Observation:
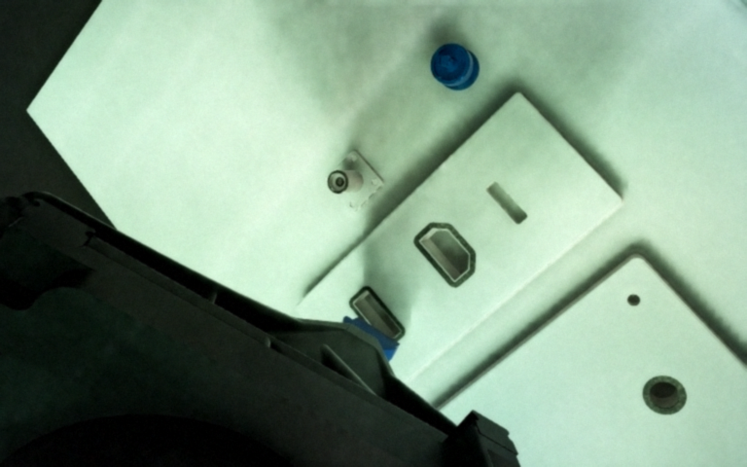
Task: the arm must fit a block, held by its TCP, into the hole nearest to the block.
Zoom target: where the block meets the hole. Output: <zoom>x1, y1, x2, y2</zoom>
<zoom>330, 260, 480, 410</zoom>
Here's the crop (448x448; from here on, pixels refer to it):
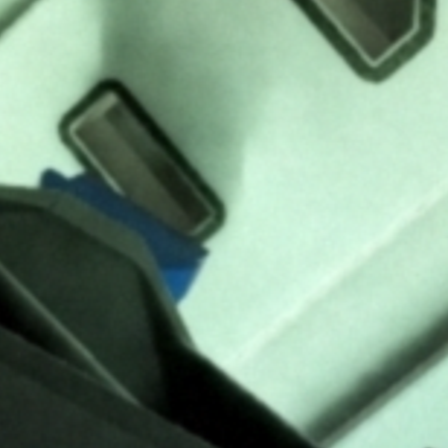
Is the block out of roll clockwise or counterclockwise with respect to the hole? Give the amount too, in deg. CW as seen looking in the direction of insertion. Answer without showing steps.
Counterclockwise, 20°
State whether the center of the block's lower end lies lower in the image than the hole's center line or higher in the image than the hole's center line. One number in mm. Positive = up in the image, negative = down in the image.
-5.4
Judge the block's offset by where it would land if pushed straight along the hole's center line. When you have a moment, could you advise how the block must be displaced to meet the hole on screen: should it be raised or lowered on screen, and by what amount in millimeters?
Raised, 5.4 mm
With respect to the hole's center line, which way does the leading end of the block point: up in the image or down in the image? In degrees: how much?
Down, 3°
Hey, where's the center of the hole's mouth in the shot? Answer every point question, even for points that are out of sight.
(139, 171)
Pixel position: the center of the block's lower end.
(134, 233)
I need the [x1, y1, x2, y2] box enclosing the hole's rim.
[72, 95, 209, 247]
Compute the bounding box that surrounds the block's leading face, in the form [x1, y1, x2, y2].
[60, 170, 211, 298]
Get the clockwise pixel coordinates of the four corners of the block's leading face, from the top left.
(84, 170), (211, 251), (186, 298), (60, 216)
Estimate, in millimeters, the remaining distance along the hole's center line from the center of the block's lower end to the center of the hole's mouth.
8.9 mm
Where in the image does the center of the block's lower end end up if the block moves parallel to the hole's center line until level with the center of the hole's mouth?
(159, 215)
